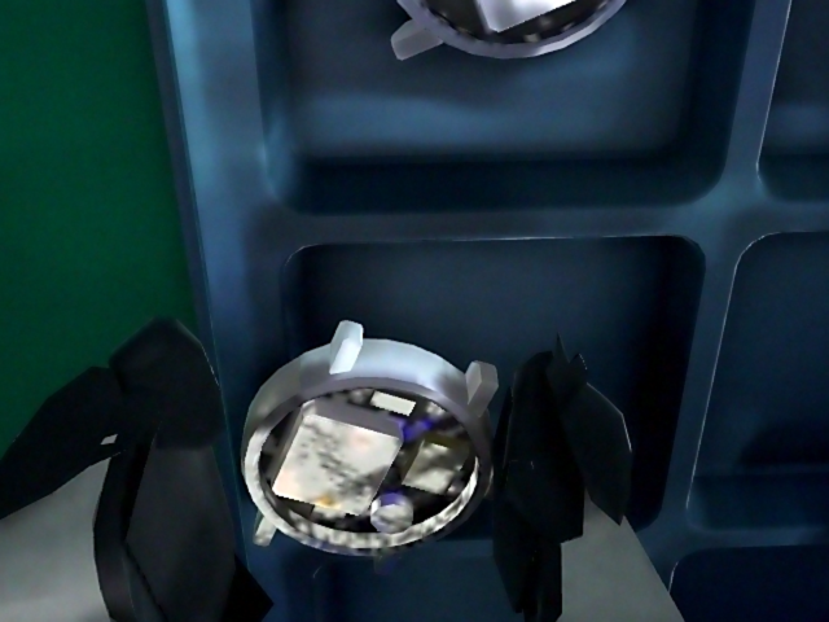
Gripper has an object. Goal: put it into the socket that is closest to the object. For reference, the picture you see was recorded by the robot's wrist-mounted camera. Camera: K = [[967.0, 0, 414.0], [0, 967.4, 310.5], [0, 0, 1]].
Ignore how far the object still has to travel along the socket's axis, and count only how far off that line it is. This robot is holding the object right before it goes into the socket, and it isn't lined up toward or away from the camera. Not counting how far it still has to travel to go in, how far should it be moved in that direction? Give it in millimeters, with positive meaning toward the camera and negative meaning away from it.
-4.7 mm
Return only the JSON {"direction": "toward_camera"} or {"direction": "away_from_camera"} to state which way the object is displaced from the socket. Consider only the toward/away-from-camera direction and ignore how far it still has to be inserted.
{"direction": "toward_camera"}
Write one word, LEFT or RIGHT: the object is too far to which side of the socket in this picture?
LEFT
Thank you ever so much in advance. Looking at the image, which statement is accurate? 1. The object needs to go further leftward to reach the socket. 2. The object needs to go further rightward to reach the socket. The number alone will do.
2
